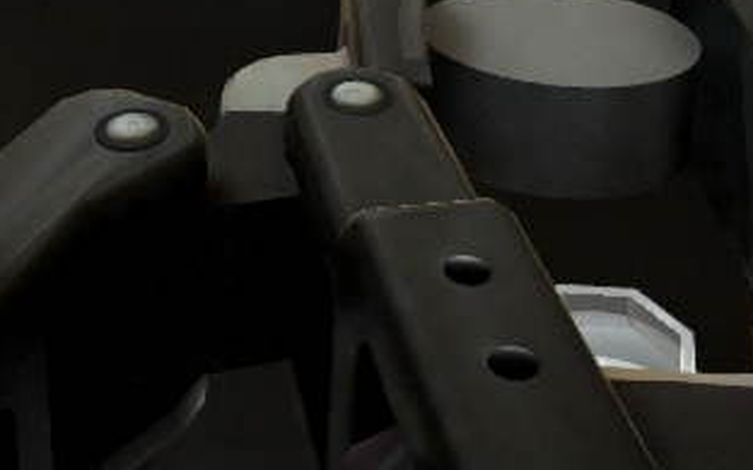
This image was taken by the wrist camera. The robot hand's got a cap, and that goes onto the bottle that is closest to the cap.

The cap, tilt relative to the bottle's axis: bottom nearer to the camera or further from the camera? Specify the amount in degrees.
Nearer, 15°

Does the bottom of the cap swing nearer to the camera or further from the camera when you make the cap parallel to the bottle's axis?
Further

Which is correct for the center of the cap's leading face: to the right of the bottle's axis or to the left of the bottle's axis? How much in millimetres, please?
Left, 4.4 mm

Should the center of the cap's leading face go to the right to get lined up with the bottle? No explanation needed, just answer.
Yes

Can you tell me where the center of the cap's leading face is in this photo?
[549, 135]

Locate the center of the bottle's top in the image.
[594, 355]

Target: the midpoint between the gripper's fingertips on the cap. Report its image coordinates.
[538, 13]

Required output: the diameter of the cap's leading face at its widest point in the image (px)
277 px

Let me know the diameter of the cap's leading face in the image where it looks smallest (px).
112 px

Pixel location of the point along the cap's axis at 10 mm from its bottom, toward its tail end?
[556, 50]

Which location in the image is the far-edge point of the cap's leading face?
[546, 83]

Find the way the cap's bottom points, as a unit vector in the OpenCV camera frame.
[-0.02, 0.96, 0.27]

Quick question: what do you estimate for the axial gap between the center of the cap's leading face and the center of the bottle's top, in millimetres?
33.7 mm

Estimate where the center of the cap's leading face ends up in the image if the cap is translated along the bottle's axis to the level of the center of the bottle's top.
[557, 355]

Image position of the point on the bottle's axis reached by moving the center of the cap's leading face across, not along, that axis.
[590, 134]
